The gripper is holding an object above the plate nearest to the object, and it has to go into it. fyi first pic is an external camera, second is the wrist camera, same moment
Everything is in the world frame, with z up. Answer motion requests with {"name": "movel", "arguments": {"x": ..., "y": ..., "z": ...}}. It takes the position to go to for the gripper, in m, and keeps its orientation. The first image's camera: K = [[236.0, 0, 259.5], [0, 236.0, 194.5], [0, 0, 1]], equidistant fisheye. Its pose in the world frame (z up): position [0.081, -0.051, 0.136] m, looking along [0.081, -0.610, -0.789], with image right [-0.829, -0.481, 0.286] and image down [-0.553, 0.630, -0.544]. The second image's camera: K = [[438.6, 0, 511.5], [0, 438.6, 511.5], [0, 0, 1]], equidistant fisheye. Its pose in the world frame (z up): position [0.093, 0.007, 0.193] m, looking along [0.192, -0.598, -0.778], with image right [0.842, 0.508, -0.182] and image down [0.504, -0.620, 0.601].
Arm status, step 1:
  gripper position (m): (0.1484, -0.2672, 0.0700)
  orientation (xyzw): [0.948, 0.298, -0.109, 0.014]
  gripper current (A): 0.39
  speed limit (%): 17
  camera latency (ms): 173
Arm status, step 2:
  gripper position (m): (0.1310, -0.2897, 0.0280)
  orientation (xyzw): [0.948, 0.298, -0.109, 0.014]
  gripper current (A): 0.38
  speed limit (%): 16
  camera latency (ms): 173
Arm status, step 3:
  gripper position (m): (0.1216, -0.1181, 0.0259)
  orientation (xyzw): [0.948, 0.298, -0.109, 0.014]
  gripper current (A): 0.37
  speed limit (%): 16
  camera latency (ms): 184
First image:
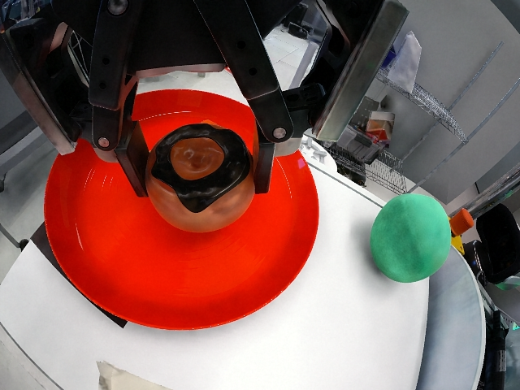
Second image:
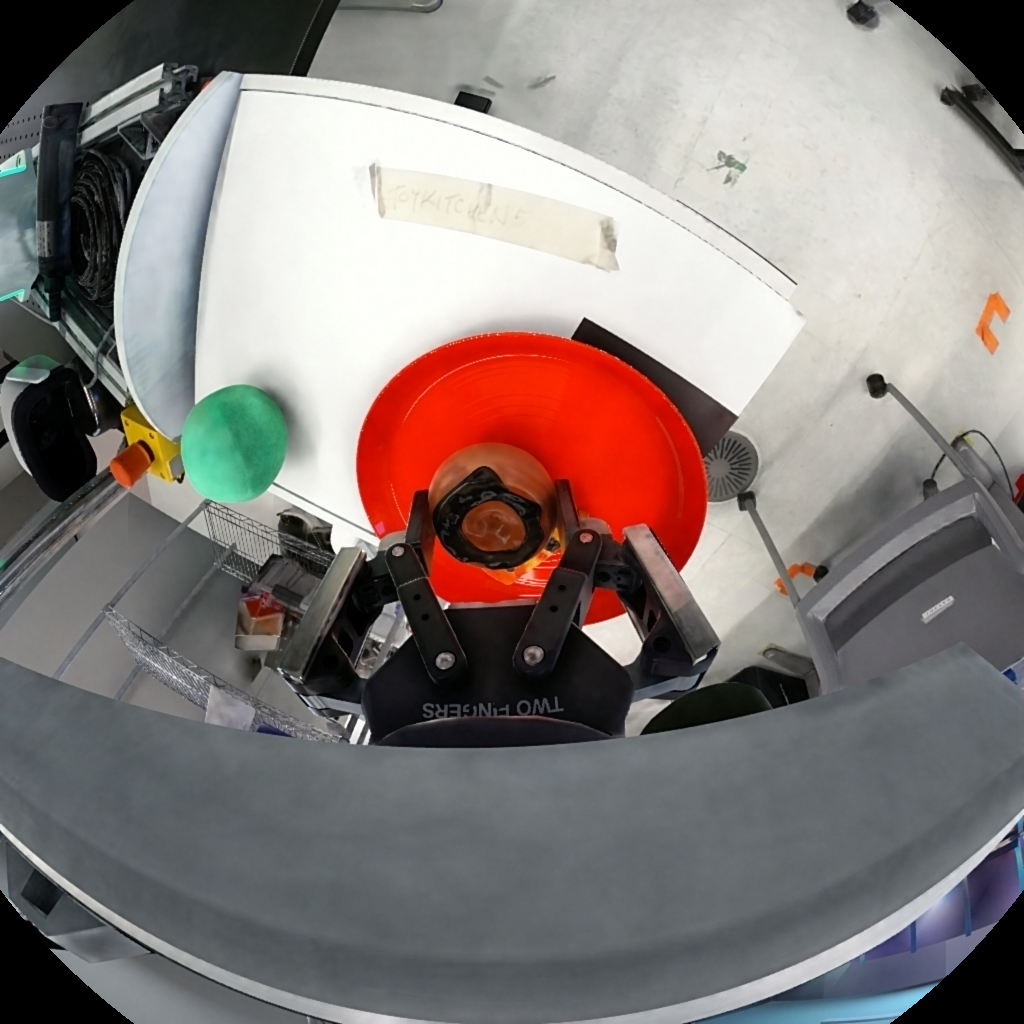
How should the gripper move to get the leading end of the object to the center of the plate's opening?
{"name": "movel", "arguments": {"x": 0.1391, "y": -0.1234, "z": 0.0196}}
